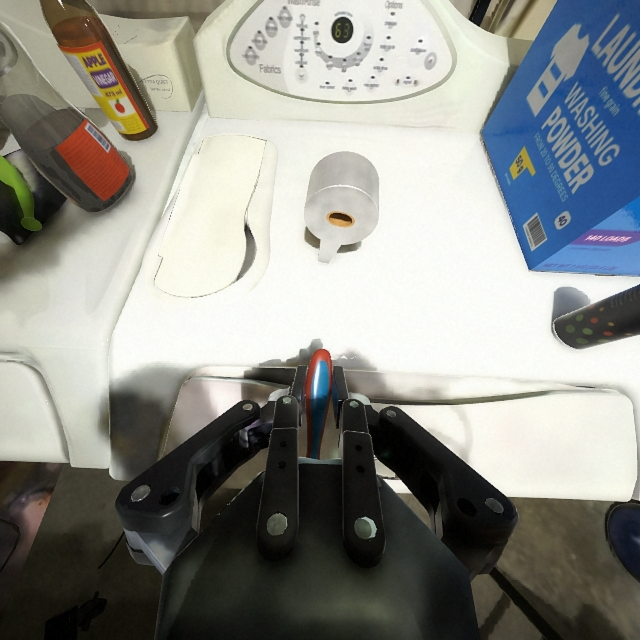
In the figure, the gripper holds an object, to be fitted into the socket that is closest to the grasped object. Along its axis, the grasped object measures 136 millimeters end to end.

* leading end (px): [322, 348]
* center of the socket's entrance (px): [340, 219]
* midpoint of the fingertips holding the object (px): [319, 377]
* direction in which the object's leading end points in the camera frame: [0.10, -0.99, 0.09]
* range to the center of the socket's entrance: 25.5 cm
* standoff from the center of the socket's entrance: 137.7 mm
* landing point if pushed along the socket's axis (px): [337, 209]
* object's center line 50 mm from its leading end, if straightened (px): [314, 422]

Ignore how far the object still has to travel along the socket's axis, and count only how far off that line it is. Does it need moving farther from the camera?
Yes.

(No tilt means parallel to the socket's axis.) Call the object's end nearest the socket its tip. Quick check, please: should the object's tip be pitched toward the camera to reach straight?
No

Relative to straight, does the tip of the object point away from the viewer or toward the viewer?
toward

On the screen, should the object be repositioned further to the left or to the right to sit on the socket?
It should be repositioned further to the right.

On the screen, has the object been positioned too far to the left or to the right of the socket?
It has been positioned too far to the left.
